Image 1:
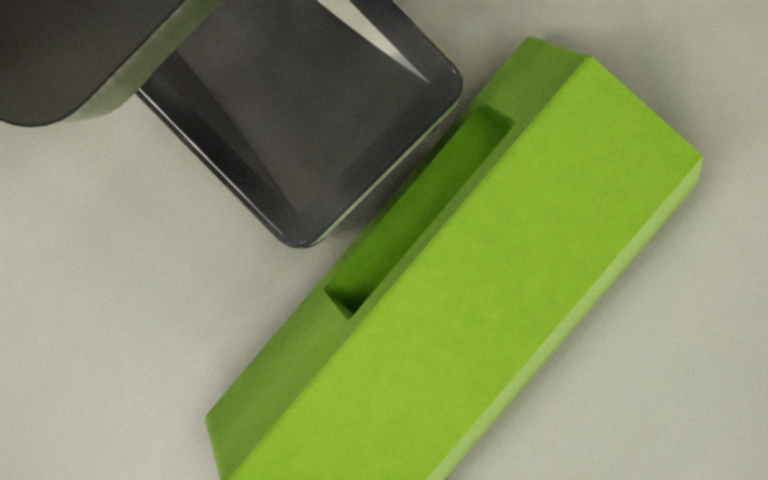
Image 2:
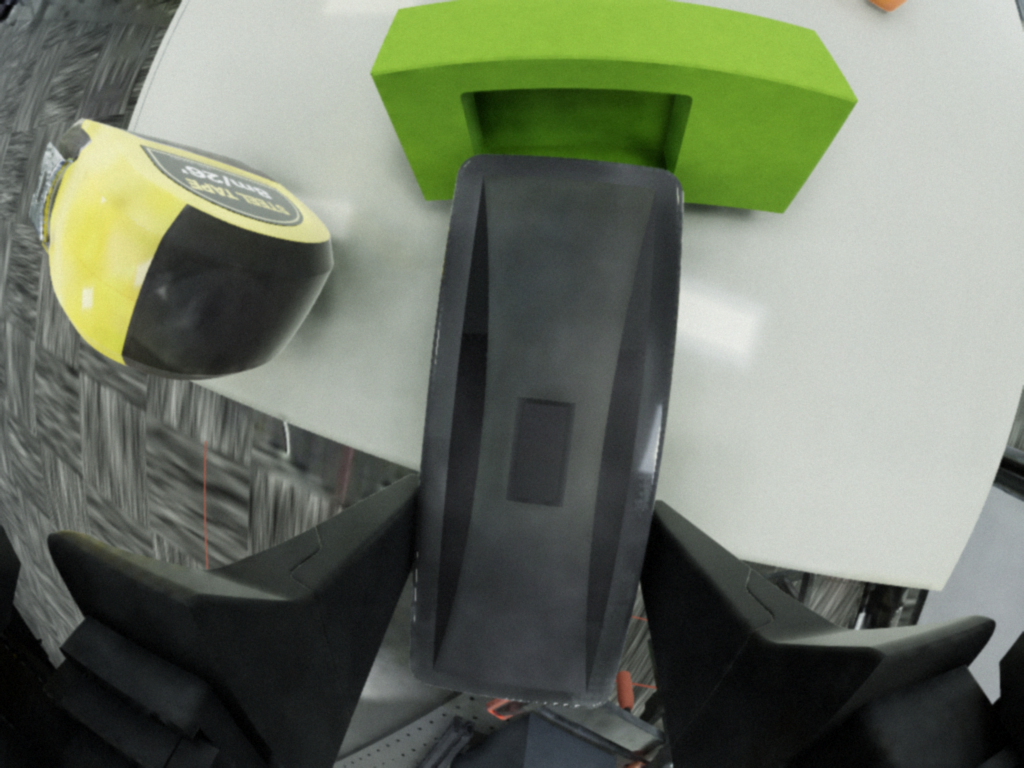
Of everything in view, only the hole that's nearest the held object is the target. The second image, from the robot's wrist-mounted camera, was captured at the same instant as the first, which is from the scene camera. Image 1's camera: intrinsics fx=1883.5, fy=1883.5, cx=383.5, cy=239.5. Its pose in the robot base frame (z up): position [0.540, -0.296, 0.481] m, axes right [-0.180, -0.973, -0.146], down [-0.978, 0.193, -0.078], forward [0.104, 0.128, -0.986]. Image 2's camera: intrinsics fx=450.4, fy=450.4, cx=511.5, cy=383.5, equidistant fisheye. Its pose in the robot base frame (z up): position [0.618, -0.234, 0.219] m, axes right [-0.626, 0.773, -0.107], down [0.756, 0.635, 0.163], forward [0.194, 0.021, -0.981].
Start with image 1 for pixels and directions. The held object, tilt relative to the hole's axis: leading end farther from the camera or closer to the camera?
Closer
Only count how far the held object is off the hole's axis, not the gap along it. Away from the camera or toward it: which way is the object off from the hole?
away
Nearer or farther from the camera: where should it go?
nearer
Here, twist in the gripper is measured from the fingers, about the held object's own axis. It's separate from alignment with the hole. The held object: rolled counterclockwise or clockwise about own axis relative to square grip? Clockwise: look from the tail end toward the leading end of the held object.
Counterclockwise
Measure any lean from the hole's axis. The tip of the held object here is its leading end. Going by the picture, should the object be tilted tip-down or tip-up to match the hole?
tip-up
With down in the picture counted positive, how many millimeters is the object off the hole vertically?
-1.2 mm
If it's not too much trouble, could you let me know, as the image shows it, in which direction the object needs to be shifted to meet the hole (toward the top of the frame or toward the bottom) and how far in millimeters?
Toward the bottom of the frame, 1.2 mm
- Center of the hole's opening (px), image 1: (416, 208)
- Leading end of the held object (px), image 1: (386, 175)
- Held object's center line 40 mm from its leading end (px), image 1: (245, 32)
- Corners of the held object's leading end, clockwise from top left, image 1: (301, 256), (468, 91), (465, 100), (310, 252)
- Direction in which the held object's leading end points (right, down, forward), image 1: [0.70, 0.71, 0.00]
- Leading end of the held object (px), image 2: (573, 184)
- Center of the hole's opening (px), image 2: (577, 139)
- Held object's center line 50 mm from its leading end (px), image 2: (552, 392)
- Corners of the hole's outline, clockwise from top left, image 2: (458, 92), (697, 96), (670, 185), (480, 182)
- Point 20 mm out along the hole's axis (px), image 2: (580, 205)
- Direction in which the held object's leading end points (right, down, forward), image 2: [0.11, -0.99, -0.02]
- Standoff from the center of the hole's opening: 6.9 mm
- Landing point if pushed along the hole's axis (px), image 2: (572, 163)
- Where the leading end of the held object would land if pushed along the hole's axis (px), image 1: (411, 197)
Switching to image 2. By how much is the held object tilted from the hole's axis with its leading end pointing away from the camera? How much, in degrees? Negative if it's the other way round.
-14
